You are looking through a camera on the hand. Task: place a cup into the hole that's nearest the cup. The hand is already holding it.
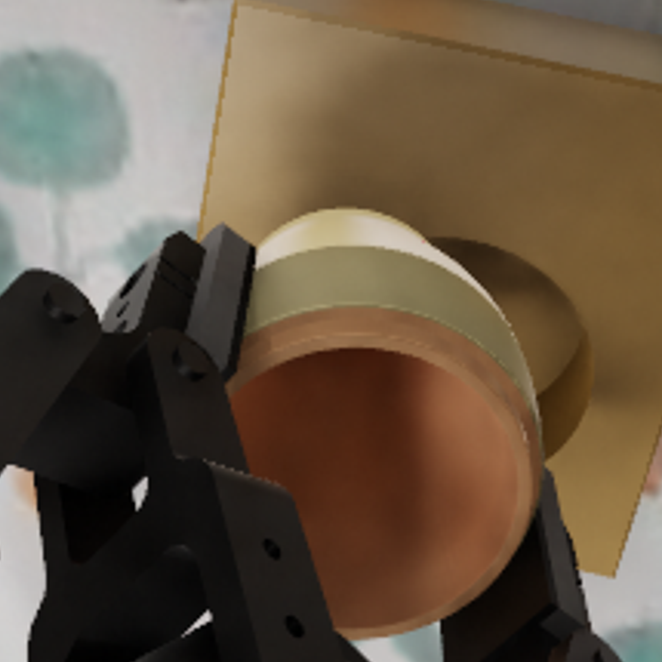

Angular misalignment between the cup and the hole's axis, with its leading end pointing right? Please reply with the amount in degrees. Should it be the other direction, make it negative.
-7

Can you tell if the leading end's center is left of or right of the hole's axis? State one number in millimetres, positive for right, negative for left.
-19.9

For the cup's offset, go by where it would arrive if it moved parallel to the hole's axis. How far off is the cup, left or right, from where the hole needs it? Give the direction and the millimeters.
19.9 mm left

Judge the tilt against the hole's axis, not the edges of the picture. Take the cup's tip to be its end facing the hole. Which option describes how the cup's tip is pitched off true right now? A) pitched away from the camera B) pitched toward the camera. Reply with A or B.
A

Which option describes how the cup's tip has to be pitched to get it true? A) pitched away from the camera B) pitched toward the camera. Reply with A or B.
B

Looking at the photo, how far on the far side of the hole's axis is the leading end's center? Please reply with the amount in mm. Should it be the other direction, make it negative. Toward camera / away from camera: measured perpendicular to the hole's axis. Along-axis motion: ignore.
-13.1

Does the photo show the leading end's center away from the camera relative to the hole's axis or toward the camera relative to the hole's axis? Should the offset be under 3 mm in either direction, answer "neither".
toward

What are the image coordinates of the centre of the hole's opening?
x=444, y=368

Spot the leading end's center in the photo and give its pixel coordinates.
x=344, y=307

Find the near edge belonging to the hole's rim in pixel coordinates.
x=464, y=239

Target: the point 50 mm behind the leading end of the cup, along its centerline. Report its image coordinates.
x=353, y=469

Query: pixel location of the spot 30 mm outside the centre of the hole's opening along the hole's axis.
x=437, y=468

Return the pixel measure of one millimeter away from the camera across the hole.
4.5

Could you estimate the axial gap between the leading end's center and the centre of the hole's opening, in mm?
5.2 mm

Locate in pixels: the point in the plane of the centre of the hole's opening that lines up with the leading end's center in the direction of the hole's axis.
x=347, y=293

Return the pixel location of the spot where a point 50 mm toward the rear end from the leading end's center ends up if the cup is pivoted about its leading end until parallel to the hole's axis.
x=307, y=481

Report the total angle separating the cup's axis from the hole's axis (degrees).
8°
